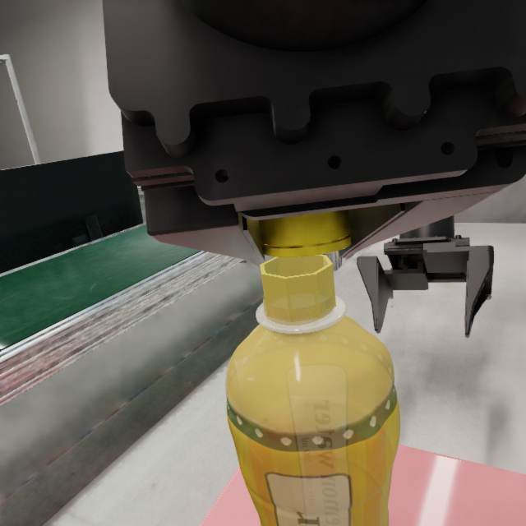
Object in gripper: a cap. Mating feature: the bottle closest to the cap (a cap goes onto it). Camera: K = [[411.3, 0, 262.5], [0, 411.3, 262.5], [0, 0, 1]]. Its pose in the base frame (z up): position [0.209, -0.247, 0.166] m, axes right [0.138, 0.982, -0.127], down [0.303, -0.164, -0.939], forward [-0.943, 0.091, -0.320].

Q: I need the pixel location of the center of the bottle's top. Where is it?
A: (295, 264)

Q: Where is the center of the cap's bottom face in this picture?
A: (305, 247)

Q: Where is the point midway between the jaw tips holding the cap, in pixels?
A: (298, 247)

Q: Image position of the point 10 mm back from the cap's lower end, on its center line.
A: (303, 219)

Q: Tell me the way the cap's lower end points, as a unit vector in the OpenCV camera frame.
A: [0.12, 0.97, 0.22]

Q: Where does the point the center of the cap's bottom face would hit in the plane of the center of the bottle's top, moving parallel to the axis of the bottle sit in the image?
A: (307, 259)

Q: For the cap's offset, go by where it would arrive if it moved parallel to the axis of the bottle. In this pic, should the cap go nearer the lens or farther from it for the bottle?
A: Nearer

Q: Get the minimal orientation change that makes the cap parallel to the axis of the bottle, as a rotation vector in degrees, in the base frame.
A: [1, 6, 0]

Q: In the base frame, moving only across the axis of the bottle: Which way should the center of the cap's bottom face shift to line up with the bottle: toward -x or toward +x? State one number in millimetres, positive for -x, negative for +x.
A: -3.5

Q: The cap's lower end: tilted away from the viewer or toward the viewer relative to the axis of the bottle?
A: Toward

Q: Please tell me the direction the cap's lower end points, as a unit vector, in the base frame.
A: [0.11, -0.02, -0.99]

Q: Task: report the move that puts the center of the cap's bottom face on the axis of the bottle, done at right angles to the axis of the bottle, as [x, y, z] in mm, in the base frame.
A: [3.5, -5.2, 0.0]
